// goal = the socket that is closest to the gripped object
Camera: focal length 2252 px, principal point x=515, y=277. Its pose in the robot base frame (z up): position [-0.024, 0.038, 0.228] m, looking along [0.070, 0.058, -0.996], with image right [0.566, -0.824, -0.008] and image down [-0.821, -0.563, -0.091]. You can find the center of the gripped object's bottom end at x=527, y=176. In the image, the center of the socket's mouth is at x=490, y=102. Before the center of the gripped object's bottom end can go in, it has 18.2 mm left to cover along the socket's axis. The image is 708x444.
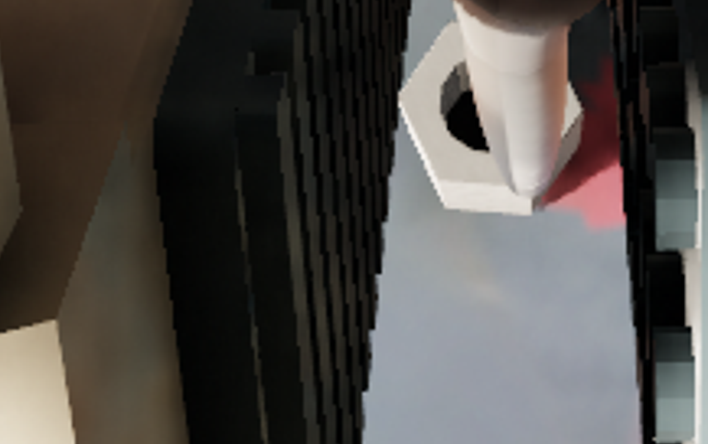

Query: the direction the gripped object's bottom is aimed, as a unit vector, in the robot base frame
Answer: [0.01, 0.00, -1.00]

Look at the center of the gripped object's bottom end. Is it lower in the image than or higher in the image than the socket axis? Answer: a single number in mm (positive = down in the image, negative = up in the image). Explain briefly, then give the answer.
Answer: Bottom at x=527, y=176, socket at x=490, y=102
Gap along the axis ≈ 18.2 mm
Pushed straight in, it lands at x=527, y=203
Its miss has a component of 100.8 px down in the image
Scale that way ≈ 10.88 px/mm
Offset = 100.8 / 10.88 = 9.3 mm
Answer: 9.3

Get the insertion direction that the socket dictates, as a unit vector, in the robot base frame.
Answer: [0.00, 0.00, -1.00]

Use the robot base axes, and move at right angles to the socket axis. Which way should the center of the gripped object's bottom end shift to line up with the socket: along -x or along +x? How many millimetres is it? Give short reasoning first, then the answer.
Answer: Move right ≈ -3.4 mm, along [0.57, -0.82, 0.00]
Move down in the image ≈ -9.3 mm, along [-0.82, -0.57, 0.00]
x: -3.4 × 0.57 + -9.3 × -0.82 = 5.7 mm
Answer: +x, 5.7 mm

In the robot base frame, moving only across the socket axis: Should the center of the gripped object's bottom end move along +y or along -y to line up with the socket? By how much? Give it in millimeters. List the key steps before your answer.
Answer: Move right ≈ -3.4 mm, along [0.57, -0.82, 0.00]
Move down in the image ≈ -9.3 mm, along [-0.82, -0.57, 0.00]
y: -3.4 × -0.82 + -9.3 × -0.57 = 8.1 mm
Answer: +y, 8.1 mm

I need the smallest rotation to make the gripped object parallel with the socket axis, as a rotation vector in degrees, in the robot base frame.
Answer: [0, 0, 0]

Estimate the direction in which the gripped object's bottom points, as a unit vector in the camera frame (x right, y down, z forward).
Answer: [0.02, 0.09, 1.00]
